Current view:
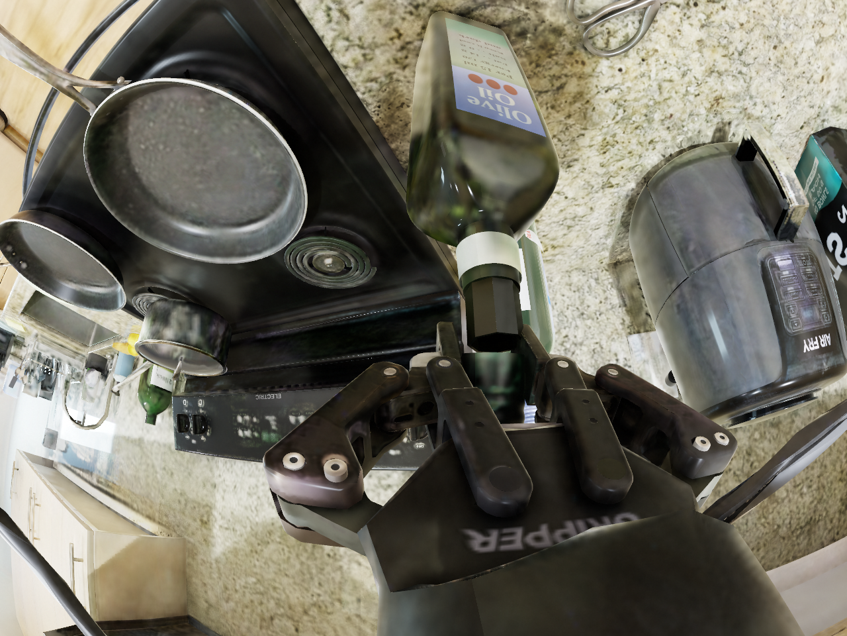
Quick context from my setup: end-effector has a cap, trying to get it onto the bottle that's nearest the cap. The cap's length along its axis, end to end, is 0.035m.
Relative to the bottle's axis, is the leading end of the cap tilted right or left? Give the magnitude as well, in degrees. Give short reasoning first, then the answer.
Leading end at [488, 356]
10 mm back along its center line: [488, 379]
If it were straight, that would be at [490, 378]
The difference has a component of 1.6 px left
At about 2.39 px/mm, that's 1.6 / 2.39 = 0.7 mm
Its rear end leans asin(0.7 / 10) = 4° that way, so its leading end points right
=> 4° right
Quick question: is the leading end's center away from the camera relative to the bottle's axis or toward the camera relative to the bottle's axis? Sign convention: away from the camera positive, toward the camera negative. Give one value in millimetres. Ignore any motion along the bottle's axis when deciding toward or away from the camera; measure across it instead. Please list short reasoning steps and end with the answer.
Leading end at [488, 356], bottle at [496, 343]
Gap along the axis ≈ 6.8 mm
Pushed straight on, it lands at [487, 341]
Its miss has a component of 3.3 px toward the camera
Scale that way ≈ 0.86 px/mm
Offset = 3.3 / 0.86 = 3.8 mm
=> -3.8
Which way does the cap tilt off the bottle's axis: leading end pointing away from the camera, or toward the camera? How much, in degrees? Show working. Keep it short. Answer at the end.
If it were straight, the cap would be seen about 70° from end-on
It's seen about 84° from end-on
Its rear end leans 84 - 70 = 14° away from the camera, so its leading end points toward the camera
=> 14° toward
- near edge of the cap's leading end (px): [487, 352]
